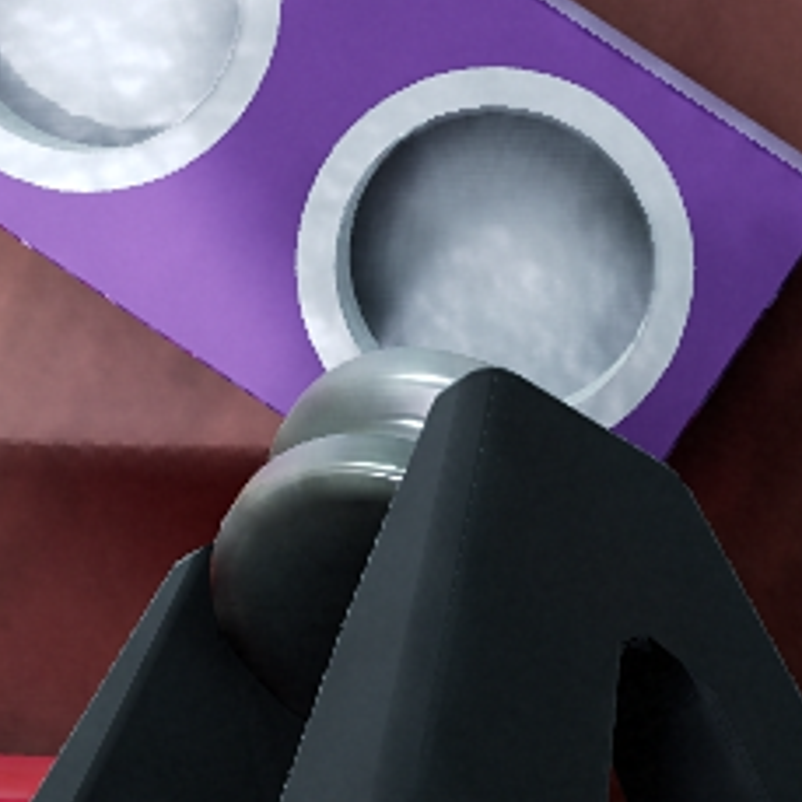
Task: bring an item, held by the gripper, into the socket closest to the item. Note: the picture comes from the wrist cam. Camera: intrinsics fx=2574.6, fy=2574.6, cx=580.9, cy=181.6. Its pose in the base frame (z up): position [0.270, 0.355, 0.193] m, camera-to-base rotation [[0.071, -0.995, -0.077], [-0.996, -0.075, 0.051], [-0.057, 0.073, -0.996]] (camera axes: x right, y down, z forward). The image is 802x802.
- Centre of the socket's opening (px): (494, 266)
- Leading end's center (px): (440, 486)
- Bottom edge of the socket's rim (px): (494, 426)
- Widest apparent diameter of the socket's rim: 322 px
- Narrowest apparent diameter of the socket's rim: 317 px
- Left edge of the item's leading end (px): (281, 467)
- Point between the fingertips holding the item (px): (424, 512)
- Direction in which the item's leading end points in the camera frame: [0.23, -0.46, 0.86]
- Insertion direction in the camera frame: [0.06, -0.07, 1.00]
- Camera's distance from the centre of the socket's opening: 16.7 cm
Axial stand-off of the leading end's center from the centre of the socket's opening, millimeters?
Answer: Can't tell exactly when looking along the axis: probably 26 to 44 mm. A side view would help.
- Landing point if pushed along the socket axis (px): (504, 377)
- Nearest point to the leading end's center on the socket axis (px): (427, 345)
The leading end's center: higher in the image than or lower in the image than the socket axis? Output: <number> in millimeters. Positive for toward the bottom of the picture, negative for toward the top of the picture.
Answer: 7.2
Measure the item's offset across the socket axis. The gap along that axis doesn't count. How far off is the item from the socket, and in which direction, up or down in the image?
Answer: 7.2 mm down
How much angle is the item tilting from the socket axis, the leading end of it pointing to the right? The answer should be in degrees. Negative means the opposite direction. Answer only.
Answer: 10
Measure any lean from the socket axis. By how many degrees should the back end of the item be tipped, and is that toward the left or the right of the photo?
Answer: 10°, toward the right.
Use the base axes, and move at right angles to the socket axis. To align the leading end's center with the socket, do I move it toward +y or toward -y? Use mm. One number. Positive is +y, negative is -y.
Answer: 1.2
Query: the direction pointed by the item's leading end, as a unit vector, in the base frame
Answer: [0.41, -0.15, -0.90]
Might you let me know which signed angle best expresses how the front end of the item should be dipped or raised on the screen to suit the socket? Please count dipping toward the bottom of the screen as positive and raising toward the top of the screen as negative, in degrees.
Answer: +23°
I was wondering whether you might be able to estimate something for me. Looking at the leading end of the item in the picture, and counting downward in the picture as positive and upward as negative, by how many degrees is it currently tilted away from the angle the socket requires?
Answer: -23°
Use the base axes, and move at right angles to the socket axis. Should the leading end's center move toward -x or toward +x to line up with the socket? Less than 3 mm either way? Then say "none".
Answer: +x
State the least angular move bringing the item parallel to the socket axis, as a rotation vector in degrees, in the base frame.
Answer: [9, 24, 0]
